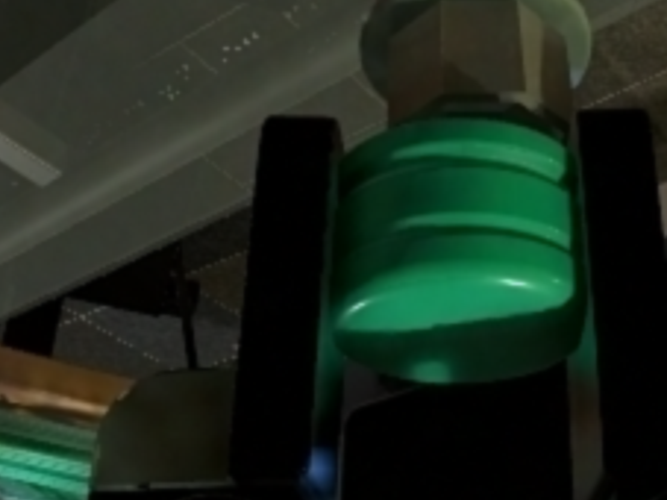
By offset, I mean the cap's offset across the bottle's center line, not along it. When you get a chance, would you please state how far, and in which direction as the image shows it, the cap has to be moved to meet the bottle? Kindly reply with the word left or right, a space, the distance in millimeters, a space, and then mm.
right 2.5 mm
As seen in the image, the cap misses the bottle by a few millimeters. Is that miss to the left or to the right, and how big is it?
To the left, 2.5 mm
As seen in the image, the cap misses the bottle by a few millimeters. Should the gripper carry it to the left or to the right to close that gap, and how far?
To the right, 2.5 mm
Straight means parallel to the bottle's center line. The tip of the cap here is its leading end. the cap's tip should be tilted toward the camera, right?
no
